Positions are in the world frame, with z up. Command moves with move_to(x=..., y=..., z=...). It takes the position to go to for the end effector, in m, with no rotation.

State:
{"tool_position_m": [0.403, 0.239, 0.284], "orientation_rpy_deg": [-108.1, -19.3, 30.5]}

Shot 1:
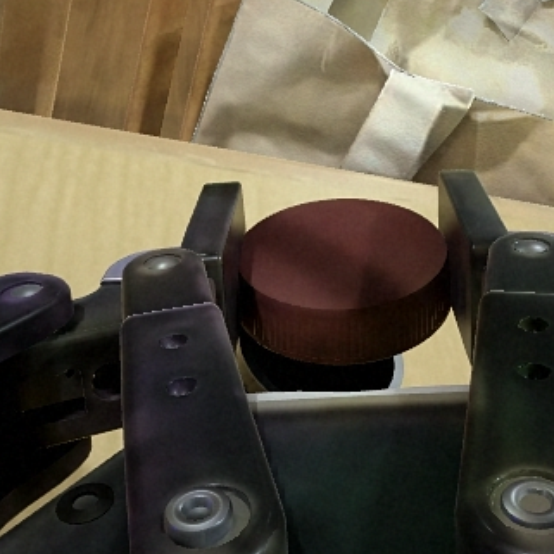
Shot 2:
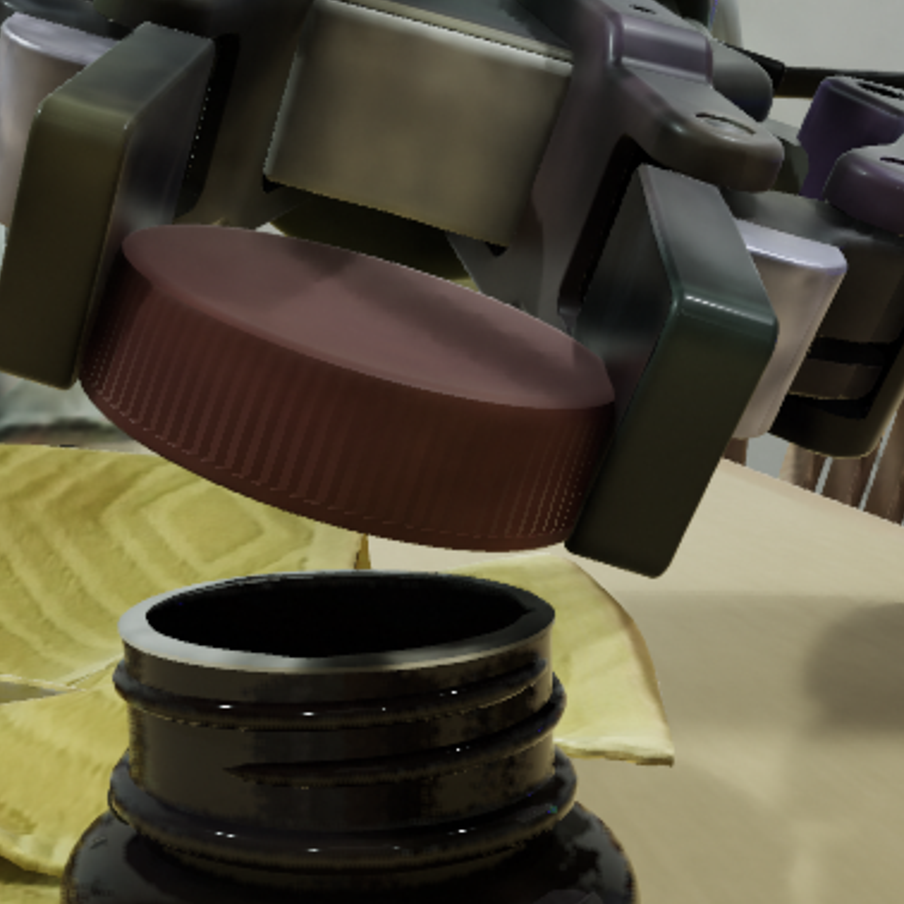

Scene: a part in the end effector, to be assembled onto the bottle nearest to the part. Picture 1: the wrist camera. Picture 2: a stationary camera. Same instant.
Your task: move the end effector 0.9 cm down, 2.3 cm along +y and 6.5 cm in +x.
move_to(x=0.468, y=0.262, z=0.275)
